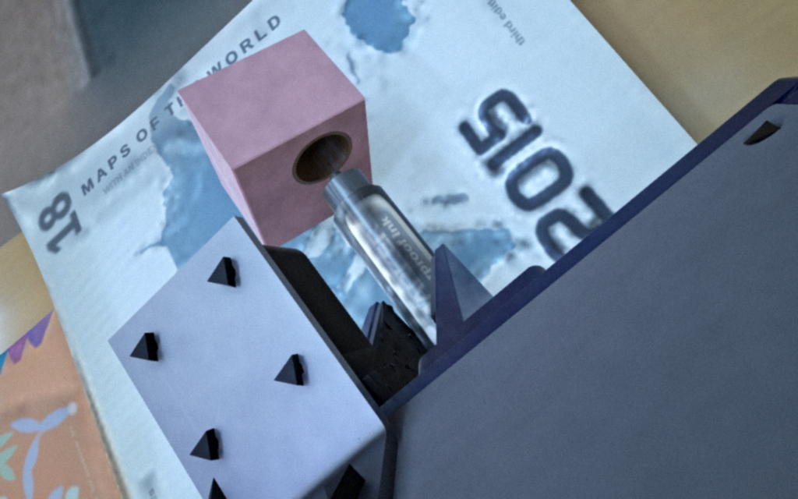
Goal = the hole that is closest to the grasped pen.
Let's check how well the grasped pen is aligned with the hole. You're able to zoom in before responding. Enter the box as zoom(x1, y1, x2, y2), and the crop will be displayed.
zoom(230, 90, 490, 350)
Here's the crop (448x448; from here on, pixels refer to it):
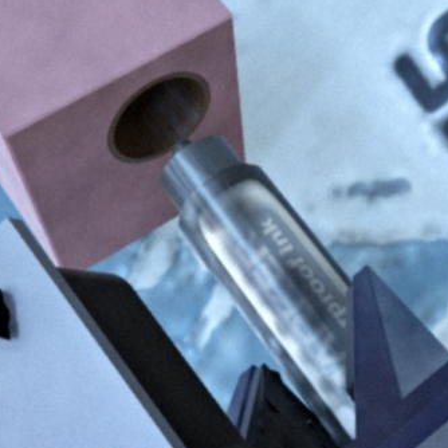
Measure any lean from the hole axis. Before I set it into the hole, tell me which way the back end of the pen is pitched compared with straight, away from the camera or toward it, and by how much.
Away from the camera by 5°
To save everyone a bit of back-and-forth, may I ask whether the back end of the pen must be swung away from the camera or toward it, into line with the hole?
Toward
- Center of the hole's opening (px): (160, 118)
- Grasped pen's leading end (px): (177, 142)
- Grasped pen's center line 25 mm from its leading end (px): (247, 233)
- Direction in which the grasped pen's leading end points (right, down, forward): [-0.58, -0.75, 0.31]
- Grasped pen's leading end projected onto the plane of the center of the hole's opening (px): (159, 119)
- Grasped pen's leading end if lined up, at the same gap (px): (178, 141)
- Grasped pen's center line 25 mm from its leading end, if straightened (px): (246, 229)
